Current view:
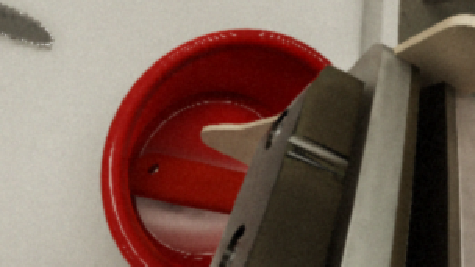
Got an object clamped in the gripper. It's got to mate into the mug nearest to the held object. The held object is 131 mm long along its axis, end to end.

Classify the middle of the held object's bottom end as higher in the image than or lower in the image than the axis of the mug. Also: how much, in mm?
Lower, 2.7 mm
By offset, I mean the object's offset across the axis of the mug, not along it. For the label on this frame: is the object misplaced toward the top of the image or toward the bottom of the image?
Bottom
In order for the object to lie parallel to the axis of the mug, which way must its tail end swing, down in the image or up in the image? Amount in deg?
Up, 2°
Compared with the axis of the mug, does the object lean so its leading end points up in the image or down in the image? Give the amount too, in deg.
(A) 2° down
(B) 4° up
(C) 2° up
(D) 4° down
C
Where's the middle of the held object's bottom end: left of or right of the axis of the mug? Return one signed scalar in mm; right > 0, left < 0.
-5.7
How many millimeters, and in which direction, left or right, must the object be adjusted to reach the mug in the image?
5.7 mm, right
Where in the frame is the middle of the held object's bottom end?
(236, 157)
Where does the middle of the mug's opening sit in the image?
(252, 151)
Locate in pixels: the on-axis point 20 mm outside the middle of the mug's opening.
(267, 142)
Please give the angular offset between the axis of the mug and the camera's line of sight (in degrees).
15°
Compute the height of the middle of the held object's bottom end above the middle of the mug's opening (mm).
3.4 mm
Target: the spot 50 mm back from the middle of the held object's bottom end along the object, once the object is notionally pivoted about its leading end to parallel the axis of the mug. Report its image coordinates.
(280, 131)
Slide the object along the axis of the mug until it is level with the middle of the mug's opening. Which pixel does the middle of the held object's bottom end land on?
(234, 158)
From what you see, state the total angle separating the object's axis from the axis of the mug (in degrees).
2°
